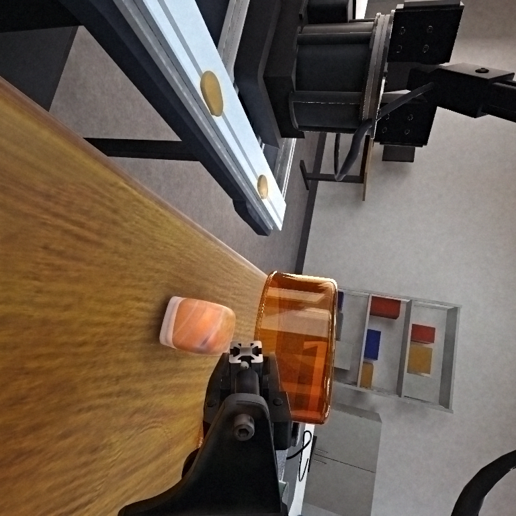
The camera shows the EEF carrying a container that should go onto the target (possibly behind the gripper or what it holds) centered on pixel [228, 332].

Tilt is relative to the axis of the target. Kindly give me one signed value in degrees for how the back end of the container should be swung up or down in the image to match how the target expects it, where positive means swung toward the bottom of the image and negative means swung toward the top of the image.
+5°

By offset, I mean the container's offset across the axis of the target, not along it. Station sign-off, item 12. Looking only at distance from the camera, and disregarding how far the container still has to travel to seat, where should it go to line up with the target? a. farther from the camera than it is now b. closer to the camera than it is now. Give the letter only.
b

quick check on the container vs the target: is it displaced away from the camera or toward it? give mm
away from the camera, 9 mm

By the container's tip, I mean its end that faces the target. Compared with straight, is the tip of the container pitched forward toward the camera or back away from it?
The tip is pitched forward toward the camera.

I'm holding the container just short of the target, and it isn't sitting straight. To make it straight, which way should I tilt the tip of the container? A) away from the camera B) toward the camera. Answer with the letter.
A

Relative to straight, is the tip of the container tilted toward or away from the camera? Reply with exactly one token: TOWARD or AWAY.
TOWARD
